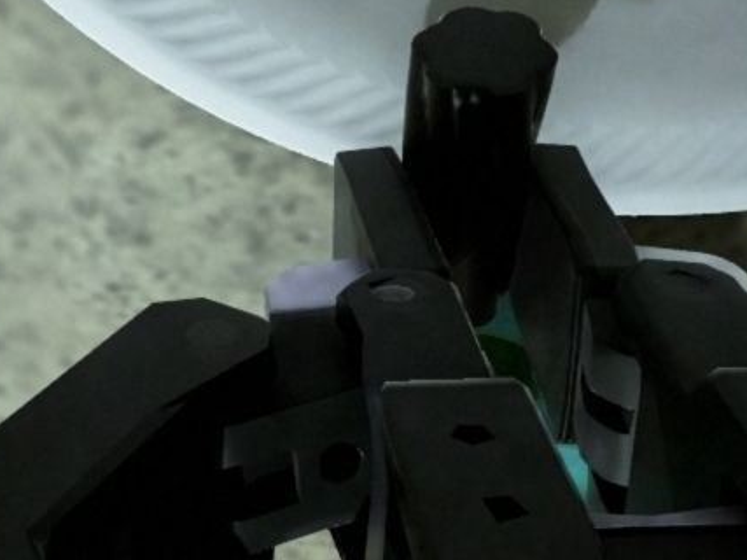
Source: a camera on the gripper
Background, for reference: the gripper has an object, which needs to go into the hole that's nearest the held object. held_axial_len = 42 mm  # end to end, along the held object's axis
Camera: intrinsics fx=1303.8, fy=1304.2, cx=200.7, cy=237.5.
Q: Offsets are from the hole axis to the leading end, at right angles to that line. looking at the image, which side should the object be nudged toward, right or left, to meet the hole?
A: right
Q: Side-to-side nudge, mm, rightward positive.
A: 7.2 mm
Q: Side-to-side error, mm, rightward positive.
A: -7.2 mm
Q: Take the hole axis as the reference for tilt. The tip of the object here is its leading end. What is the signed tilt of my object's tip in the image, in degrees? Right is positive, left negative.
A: -2°
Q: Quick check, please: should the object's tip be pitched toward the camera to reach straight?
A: Yes
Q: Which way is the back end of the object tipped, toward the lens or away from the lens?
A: Toward the lens
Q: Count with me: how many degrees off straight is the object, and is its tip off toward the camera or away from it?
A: 2 degrees, away from the camera.
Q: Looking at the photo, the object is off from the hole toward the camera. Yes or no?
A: Yes
